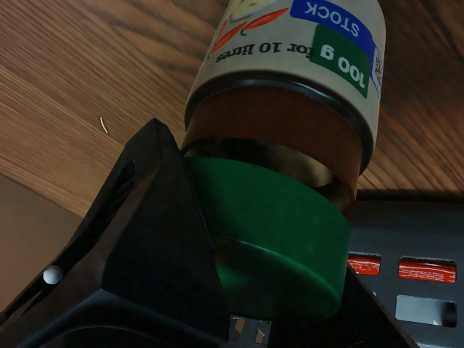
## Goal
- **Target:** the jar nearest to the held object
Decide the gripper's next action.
Shift the held object 4 mm right. Then slide it straight on.

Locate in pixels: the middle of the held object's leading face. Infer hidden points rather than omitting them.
[239, 220]

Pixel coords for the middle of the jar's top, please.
[261, 192]

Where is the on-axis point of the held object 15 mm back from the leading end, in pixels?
[227, 265]

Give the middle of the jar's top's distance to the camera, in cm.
14.3 cm

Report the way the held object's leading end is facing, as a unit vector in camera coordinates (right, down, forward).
[0.25, -0.82, 0.51]

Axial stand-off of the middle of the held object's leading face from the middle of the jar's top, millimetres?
12 mm

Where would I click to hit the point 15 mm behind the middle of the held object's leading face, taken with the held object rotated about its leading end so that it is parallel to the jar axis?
[227, 265]

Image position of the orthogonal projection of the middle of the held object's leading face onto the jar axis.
[252, 224]

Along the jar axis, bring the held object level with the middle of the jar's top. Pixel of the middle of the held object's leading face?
[248, 188]
